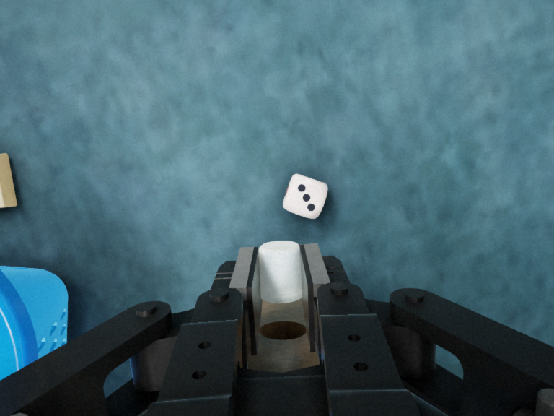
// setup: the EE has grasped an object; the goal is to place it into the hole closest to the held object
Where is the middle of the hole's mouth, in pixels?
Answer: (283, 329)

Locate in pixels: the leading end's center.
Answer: (281, 294)

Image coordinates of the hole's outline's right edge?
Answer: (307, 329)

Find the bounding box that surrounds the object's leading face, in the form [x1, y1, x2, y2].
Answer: [259, 286, 303, 303]

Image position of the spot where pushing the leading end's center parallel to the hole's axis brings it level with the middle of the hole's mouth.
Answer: (282, 333)

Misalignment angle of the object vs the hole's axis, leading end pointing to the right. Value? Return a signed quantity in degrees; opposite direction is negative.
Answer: 2

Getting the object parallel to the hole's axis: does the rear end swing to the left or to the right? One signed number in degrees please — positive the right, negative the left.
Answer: 2

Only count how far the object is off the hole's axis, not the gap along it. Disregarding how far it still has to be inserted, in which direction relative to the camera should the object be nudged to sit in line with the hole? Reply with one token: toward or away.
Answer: away

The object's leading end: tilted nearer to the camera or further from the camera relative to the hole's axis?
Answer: Further

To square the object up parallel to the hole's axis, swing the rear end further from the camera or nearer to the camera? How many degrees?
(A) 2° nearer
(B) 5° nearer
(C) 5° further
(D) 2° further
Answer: C
